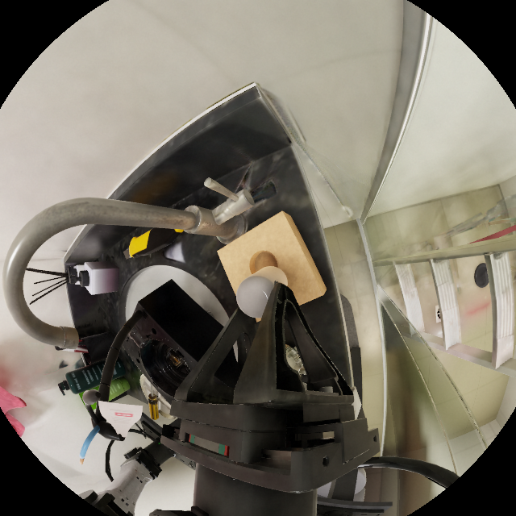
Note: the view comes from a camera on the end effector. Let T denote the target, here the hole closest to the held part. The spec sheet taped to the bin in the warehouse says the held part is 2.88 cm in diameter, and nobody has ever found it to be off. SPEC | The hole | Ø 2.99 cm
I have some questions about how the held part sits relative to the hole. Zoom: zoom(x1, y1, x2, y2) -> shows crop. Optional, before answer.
zoom(210, 230, 320, 340)
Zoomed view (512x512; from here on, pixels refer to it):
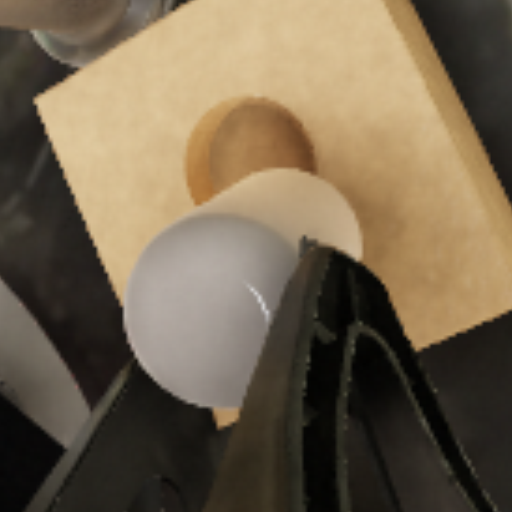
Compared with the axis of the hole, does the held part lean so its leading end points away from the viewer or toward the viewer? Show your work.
Leading end at [286, 242]
50 mm back along its center line: [216, 317]
If it were straight, that would be at [158, 289]
The difference has a component of 46.6 px toward the viewer
At about 6.26 px/mm, that's 46.6 / 6.26 = 7.4 mm
Its rear end leans asin(7.4 / 50) = 9° that way, so its leading end points away from the viewer
Final answer: away
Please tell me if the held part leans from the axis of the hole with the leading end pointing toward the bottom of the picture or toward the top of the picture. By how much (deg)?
up, 6°
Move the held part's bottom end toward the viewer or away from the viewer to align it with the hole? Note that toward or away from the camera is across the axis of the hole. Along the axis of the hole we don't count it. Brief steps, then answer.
Leading end at [286, 242], hole at [248, 167]
Gap along the axis ≈ 15.9 mm
Pushed straight in, it lands at [314, 232]
Its miss has a component of 48.2 px toward the viewer
Scale that way ≈ 4.5 px/mm
Offset = 48.2 / 4.5 = 10.7 mm
Final answer: away
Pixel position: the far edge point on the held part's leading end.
[216, 260]
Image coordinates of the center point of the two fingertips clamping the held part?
[248, 324]
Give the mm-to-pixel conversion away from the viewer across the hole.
4.4
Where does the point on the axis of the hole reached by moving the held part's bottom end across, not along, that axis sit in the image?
[215, 172]
